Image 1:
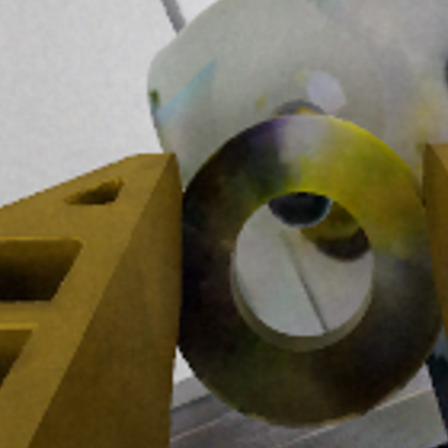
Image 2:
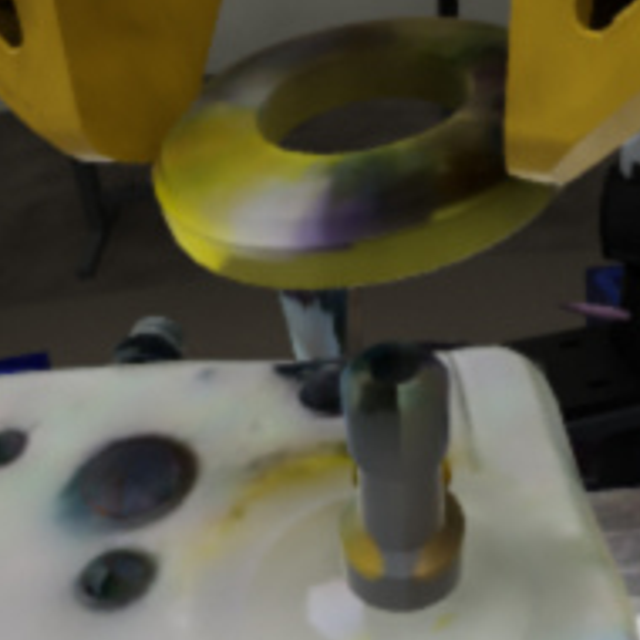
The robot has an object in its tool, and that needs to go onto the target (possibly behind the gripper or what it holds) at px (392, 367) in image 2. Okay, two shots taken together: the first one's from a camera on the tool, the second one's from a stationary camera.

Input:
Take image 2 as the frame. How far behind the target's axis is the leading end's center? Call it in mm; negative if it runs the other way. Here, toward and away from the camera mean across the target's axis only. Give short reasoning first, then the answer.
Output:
Image 2: leading end at (375, 152), target at (392, 367)
Image 1: leading end at (299, 258), target at (299, 194)
Let g be the gap along the axis, d the offset away from image 2's camera, and s the offset to the right in image 2
s ≈ -0.3 mm
In image 2 it looks 18.6 mm out along the axis: 0.79 g + 0.61 d = 18.6
In image 1 it looks 7.8 mm out along the axis: 0.34 g + 0.86 d + 0.38 s = 7.8
Solving: g = 23.7 mm, d = -0.2 mm
Final answer: -0.2
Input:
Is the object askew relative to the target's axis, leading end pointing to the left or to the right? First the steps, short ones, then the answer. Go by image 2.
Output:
Leading end at (375, 152)
10 mm back along its center line: (357, 50)
If it were straight, that would be at (367, 41)
The difference has a component of 9.7 px to the left
At about 12.74 px/mm, that's 9.7 / 12.74 = 0.8 mm
Its rear end leans asin(0.8 / 10) = 5° that way, so its leading end points to the right
Final answer: right
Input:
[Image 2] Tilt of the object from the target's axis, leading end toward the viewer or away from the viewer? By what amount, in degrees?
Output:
away, 10 degrees
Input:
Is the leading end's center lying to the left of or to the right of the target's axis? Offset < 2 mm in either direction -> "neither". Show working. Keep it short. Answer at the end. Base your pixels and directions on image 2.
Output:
Leading end at (375, 152), target at (392, 367)
Gap along the axis ≈ 23.5 mm
Pushed straight on, it lands at (389, 368)
Its miss has a component of 3.2 px to the left
Scale that way ≈ 9.95 px/mm
Offset = 3.2 / 9.95 = 0.3 mm
Final answer: neither
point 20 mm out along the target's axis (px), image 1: (298, 247)
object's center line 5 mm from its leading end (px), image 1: (299, 268)
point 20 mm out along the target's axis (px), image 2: (381, 187)
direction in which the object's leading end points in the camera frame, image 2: [0.14, 0.55, 0.83]
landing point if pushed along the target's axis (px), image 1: (300, 193)
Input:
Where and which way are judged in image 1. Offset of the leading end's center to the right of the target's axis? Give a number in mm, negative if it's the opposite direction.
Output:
0.3
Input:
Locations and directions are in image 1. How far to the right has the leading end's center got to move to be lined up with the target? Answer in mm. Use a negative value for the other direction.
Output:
-0.3
